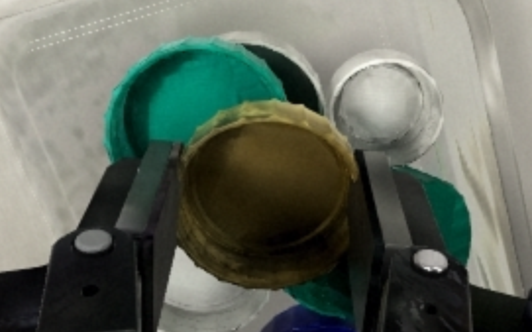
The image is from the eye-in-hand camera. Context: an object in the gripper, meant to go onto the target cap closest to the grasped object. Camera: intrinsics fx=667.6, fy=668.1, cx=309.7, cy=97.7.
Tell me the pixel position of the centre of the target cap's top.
(198,137)
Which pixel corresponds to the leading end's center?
(268,181)
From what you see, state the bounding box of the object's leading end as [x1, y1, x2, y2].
[176, 96, 358, 257]
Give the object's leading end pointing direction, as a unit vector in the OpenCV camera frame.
[-0.04, -0.36, 0.93]
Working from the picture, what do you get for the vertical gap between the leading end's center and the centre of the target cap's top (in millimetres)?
2
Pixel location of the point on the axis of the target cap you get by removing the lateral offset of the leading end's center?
(197,140)
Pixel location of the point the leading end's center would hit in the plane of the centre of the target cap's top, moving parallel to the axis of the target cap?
(268,178)
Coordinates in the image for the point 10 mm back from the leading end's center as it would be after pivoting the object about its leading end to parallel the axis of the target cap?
(267,202)
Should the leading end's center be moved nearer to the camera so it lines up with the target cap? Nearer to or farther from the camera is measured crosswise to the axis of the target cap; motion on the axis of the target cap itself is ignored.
Yes
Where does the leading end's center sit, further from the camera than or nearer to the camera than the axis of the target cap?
Further
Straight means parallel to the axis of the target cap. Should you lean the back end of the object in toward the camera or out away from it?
toward
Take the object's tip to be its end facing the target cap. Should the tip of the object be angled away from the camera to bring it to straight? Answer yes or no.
yes
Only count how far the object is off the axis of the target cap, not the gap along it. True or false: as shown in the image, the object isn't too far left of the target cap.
True
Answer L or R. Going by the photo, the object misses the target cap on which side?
R
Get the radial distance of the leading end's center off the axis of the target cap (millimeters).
18
